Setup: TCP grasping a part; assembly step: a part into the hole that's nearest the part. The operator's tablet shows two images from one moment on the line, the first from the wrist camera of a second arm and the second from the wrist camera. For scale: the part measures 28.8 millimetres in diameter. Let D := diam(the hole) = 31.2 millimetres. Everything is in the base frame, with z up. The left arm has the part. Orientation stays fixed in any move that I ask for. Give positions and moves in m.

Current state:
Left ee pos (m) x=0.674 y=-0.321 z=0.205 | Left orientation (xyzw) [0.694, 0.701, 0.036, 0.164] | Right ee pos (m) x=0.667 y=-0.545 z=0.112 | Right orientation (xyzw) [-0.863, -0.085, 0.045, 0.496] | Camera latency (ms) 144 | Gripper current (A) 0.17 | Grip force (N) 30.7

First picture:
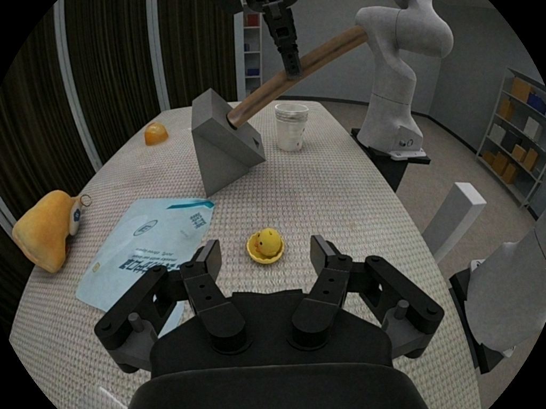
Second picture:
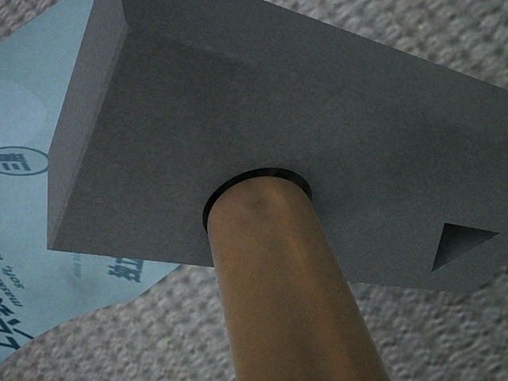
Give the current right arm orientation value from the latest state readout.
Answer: [-0.863, -0.085, 0.045, 0.496]
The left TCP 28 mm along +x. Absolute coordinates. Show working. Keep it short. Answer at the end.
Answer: Now at x=0.674 y=-0.321 z=0.205
Move by x=0.028 y=0.000 z=0.000
x: 0.674 + 0.028 = 0.702
y: -0.321 + 0.000 = -0.321
z: 0.205 + 0.000 = 0.205
Answer: x=0.702 y=-0.321 z=0.205
